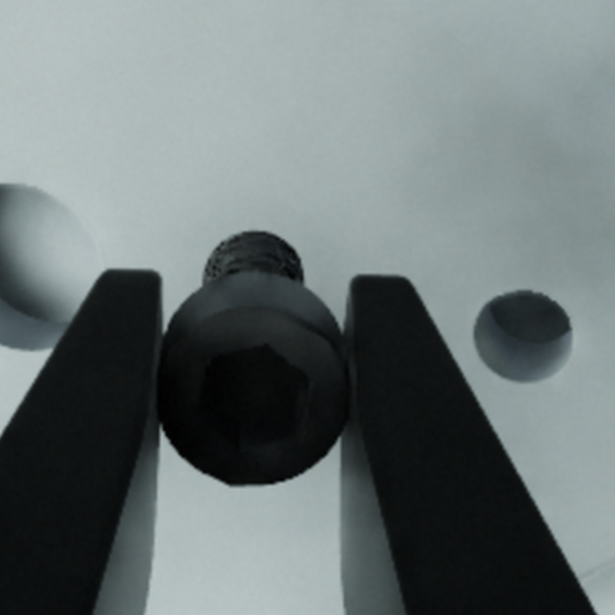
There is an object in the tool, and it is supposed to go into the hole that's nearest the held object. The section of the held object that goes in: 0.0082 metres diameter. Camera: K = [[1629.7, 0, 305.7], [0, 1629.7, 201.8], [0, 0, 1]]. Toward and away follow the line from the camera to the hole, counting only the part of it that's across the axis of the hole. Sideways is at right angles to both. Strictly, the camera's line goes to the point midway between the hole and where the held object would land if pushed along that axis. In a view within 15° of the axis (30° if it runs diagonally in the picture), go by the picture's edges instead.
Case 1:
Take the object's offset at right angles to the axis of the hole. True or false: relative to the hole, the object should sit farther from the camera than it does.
True
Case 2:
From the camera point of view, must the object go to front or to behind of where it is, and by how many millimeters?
To behind, 1 mm
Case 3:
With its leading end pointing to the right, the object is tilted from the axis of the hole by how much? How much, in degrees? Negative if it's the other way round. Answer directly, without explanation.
-12.3
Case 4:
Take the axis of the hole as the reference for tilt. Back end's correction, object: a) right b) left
b
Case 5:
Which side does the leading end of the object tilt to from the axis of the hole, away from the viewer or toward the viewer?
Away
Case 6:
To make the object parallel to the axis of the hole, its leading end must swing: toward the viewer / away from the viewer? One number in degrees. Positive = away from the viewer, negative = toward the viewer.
-10.3
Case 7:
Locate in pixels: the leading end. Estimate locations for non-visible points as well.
x=253, y=277
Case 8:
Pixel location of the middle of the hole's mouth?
x=523, y=337
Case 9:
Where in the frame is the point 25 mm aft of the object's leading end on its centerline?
x=253, y=382
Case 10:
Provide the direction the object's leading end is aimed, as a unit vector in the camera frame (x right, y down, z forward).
[-0.03, -0.24, 0.97]
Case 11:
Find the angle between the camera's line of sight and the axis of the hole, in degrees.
23.2 deg
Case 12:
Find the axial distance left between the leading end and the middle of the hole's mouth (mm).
17 mm
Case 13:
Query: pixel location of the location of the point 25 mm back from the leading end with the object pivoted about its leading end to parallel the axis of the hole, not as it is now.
x=155, y=403
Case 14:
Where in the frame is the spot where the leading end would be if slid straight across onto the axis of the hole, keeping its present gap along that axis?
x=499, y=416
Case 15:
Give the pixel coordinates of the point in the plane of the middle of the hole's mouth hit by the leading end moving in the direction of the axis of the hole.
x=303, y=213
